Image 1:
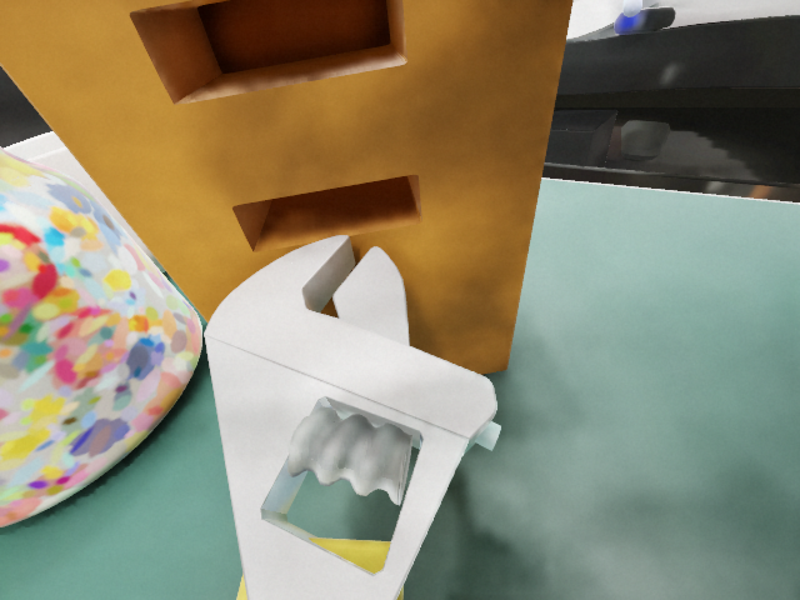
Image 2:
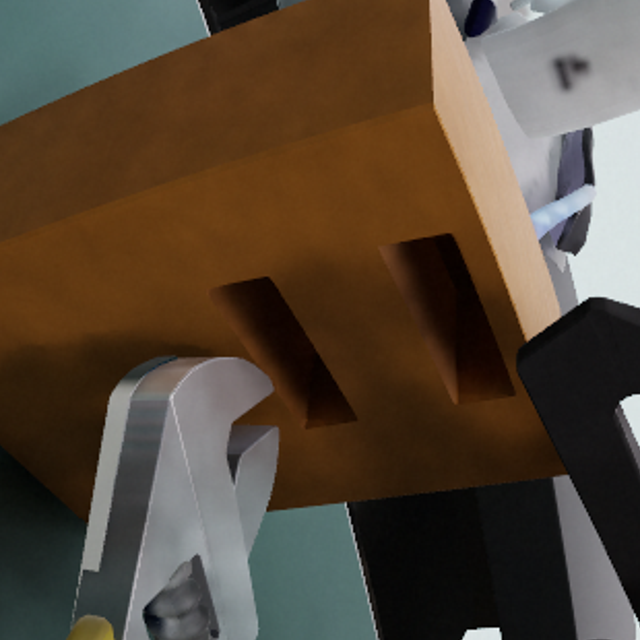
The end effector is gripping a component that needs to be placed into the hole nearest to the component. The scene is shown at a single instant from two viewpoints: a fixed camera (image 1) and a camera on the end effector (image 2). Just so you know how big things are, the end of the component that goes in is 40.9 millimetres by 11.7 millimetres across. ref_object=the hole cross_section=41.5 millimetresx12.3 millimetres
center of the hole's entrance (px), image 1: [331, 215]
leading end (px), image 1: [340, 249]
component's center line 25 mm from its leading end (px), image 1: [322, 340]
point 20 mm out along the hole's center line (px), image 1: [327, 268]
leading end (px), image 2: [247, 377]
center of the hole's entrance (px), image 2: [287, 359]
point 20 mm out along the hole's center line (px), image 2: [272, 448]
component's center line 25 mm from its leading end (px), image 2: [194, 476]
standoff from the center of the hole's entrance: 2.3 mm
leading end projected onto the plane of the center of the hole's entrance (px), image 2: [249, 367]
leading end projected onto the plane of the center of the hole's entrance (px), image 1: [340, 244]
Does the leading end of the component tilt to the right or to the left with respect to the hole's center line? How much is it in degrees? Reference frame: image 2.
13° right
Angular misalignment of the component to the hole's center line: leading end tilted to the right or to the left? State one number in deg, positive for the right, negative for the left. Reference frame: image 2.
+13
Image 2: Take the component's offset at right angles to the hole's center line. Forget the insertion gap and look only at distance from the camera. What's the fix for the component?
Move it toward the camera.
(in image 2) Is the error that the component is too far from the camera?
Yes
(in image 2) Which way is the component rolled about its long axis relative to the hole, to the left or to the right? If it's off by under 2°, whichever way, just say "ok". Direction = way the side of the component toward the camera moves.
right
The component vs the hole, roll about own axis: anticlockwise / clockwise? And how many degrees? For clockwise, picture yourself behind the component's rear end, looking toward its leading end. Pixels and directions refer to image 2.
4° clockwise
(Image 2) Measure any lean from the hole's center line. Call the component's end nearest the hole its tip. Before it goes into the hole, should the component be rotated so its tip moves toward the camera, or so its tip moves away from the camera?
It should be rotated so its tip moves toward the camera.
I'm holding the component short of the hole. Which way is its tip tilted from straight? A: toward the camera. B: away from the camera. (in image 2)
B
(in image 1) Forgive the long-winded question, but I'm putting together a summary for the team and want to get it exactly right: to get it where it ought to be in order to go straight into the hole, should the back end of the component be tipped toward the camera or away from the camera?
Toward
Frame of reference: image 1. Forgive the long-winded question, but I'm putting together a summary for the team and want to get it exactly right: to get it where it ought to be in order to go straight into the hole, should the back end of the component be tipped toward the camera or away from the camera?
Toward
